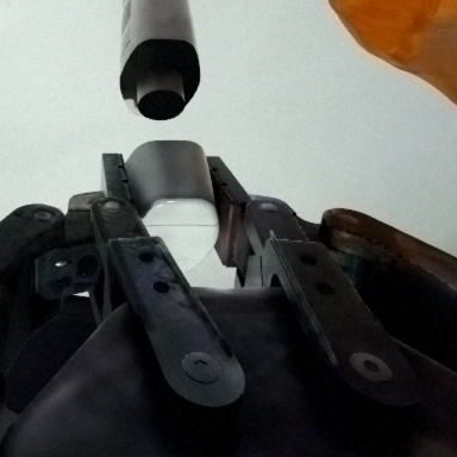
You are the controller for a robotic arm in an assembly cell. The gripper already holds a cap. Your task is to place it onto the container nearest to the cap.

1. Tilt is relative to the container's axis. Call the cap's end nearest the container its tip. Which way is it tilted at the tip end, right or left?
left
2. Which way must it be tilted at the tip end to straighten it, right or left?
right
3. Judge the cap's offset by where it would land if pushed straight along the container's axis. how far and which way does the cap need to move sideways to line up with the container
2 mm right
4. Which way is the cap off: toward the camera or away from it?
Away from the camera, 6 mm.
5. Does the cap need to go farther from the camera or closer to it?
Closer to the camera, by 6 mm.
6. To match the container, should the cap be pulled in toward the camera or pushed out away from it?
Pulled in
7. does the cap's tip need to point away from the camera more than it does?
no
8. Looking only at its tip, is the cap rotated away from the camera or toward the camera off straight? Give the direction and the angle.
Away from the camera, 5°
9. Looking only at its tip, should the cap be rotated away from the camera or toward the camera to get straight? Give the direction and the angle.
Toward the camera, 5°
